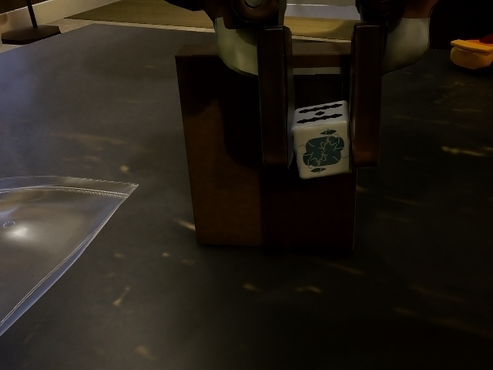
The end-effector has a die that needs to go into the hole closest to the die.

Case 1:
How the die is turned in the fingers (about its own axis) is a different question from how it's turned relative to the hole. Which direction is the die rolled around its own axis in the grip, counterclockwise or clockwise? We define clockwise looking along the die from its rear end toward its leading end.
counterclockwise
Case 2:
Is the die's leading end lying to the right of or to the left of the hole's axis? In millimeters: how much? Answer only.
4 mm right
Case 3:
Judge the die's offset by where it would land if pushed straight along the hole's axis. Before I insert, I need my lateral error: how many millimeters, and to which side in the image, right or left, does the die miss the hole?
4 mm, right
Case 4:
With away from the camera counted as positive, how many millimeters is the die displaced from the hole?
4 mm
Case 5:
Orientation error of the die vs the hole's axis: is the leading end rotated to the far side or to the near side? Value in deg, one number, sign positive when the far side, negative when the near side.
0.3
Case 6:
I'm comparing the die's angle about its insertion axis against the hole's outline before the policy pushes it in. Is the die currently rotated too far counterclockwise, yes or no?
Yes.
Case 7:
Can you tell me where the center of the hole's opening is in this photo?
(312, 102)
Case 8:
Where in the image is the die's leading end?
(324, 128)
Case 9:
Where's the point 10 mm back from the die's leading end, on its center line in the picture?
(324, 142)
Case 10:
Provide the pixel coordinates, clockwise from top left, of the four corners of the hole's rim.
(283, 74), (343, 73), (341, 130), (284, 130)
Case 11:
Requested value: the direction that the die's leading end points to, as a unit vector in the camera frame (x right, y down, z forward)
[0.14, -0.48, 0.86]
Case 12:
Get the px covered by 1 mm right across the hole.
3.3
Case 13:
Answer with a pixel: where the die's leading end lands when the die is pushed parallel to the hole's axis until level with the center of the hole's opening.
(325, 115)
